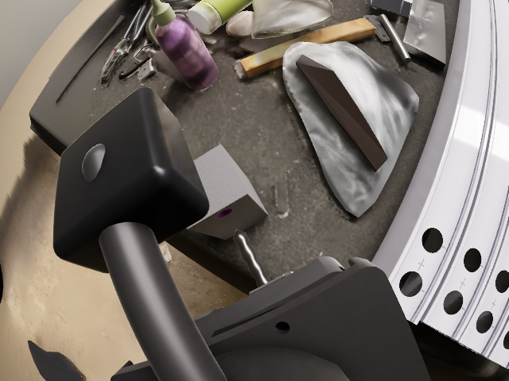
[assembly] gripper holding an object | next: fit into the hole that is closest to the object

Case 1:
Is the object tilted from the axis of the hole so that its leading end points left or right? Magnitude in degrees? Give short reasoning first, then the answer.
Leading end at [235, 228]
30 mm back along its center line: [255, 266]
If it were straight, that would be at [255, 266]
The difference has a component of 0.0 px left
At about 1.47 px/mm, that's 0.0 / 1.47 = 0.0 mm
Its back end leans asin(0.0 / 30) = 0° that way
Answer: 0°
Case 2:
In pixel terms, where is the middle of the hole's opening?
[225, 213]
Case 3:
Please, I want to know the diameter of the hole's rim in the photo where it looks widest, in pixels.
16 px
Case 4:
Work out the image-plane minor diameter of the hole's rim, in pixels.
5 px
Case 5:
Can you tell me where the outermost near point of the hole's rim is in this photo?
[223, 210]
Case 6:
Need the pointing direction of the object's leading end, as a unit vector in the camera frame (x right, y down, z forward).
[-0.46, -0.81, 0.36]
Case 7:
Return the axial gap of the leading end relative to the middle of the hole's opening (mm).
13.9 mm
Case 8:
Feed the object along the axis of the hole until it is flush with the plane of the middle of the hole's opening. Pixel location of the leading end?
[227, 212]
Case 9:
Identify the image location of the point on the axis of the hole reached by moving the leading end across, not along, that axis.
[233, 229]
